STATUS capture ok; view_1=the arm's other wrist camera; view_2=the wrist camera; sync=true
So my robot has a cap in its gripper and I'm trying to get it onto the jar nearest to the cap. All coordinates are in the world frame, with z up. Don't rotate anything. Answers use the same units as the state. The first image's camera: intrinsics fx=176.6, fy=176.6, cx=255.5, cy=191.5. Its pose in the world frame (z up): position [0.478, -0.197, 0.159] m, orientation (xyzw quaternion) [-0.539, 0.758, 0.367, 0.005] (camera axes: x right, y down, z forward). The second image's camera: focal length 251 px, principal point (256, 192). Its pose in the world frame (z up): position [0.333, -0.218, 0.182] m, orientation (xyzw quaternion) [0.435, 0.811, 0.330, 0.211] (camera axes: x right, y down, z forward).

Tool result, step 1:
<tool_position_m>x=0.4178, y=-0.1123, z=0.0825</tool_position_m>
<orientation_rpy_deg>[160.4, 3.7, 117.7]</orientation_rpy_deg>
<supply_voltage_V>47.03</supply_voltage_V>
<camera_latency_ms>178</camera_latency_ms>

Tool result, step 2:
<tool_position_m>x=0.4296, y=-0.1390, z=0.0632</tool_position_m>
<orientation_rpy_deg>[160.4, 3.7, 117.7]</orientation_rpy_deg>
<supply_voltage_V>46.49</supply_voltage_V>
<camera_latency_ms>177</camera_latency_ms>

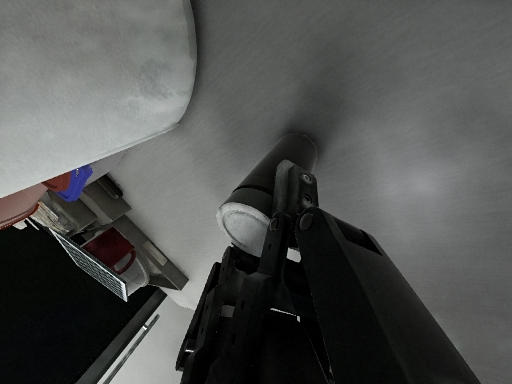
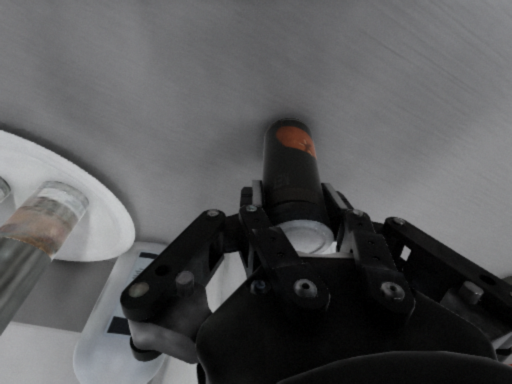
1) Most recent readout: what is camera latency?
177 ms
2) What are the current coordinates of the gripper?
x=0.4296, y=-0.1390, z=0.0632
